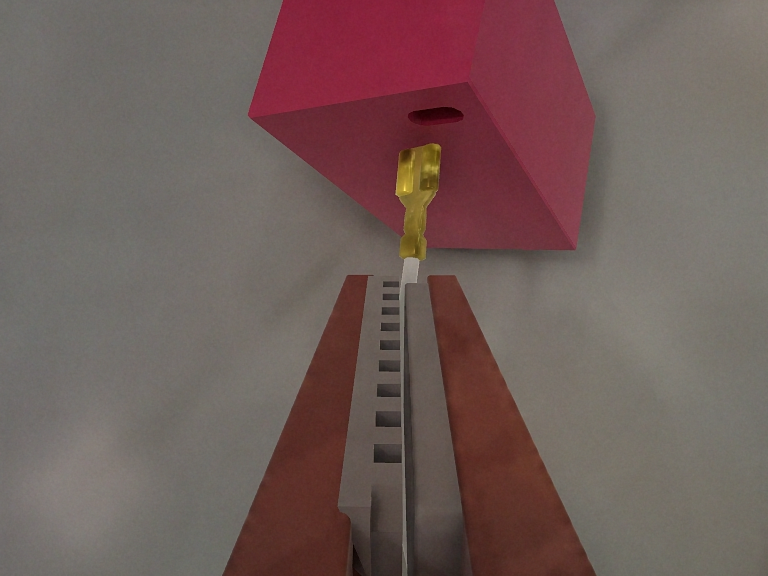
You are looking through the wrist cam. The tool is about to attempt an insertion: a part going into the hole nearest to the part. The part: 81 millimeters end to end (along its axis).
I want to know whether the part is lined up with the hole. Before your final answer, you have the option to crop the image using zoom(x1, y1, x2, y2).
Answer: zoom(260, 40, 500, 280)
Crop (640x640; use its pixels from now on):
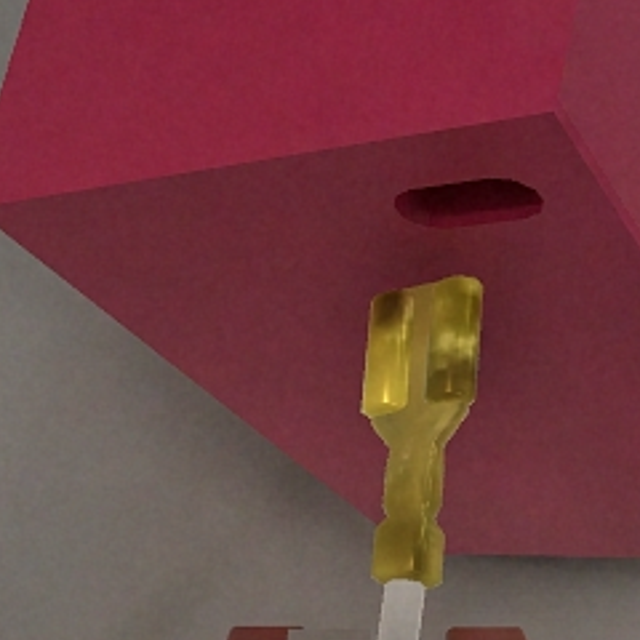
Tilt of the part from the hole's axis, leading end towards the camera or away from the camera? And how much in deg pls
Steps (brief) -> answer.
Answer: If it were straight, the part would be seen about 62° from end-on
It's seen about 61° from end-on
Its back end leans 62 - 61 = 1° towards the camera, so its leading end points away from the camera
Final answer: 1 deg away
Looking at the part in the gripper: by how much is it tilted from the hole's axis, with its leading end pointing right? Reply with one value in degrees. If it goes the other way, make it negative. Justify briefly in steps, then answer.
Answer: Leading end at (426, 283)
20 mm back along its center line: (415, 611)
If it were straight, that would be at (353, 605)
The difference has a component of 62.0 px right
At about 18.1 px/mm, that's 62.0 / 18.1 = 3.4 mm
Its back end leans asin(3.4 / 20) = 10° that way, so its leading end points left
Final answer: -10
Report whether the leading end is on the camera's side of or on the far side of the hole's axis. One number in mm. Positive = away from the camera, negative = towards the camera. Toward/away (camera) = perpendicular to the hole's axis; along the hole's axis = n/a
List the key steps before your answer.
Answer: Leading end at (426, 283), hole at (467, 204)
Gap along the axis ≈ 1.6 mm
Pushed straight in, it lands at (431, 259)
Its miss has a component of 61.8 px away from the camera
Scale that way ≈ 9.27 px/mm
Offset = 61.8 / 9.27 = 6.7 mm
Final answer: 6.7
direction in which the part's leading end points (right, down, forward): [0.05, -0.97, 0.24]
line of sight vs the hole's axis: 59 deg
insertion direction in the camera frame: [0.22, -0.95, 0.23]
